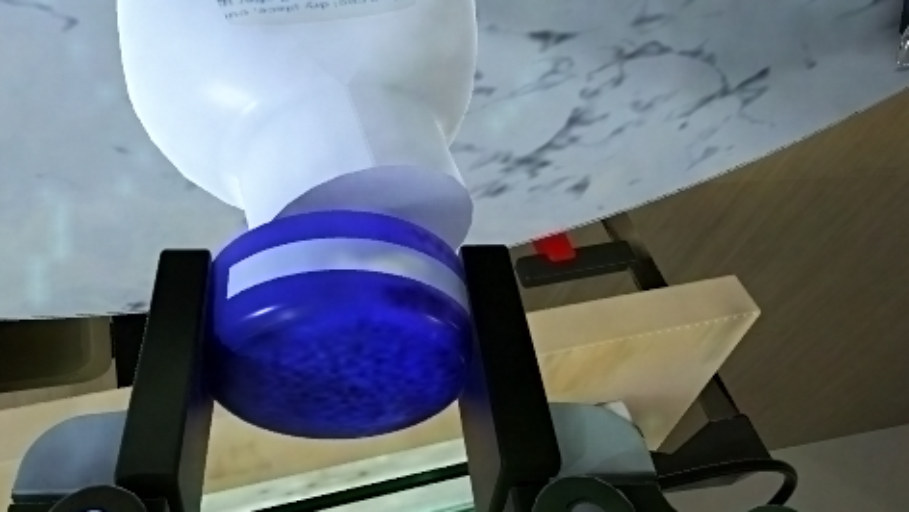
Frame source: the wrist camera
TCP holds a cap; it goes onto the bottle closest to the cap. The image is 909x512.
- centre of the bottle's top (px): [367, 242]
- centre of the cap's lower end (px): [336, 291]
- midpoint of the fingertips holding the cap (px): [335, 286]
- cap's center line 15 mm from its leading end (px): [338, 378]
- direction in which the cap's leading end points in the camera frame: [-0.04, -0.74, 0.67]
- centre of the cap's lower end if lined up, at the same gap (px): [381, 283]
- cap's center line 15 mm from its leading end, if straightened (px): [361, 377]
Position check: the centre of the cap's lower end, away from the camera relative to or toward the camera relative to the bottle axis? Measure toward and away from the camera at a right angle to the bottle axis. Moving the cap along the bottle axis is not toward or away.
toward
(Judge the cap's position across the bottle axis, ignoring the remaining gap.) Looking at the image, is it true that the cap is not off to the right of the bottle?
Yes
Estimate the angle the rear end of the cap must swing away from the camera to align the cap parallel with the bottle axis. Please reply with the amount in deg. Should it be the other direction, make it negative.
4
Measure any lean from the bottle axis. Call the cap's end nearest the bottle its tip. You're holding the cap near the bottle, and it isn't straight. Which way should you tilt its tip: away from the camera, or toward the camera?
toward
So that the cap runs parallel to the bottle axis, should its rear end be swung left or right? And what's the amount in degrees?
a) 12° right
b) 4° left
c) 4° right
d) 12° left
a
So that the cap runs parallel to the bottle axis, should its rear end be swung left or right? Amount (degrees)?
right, 12°
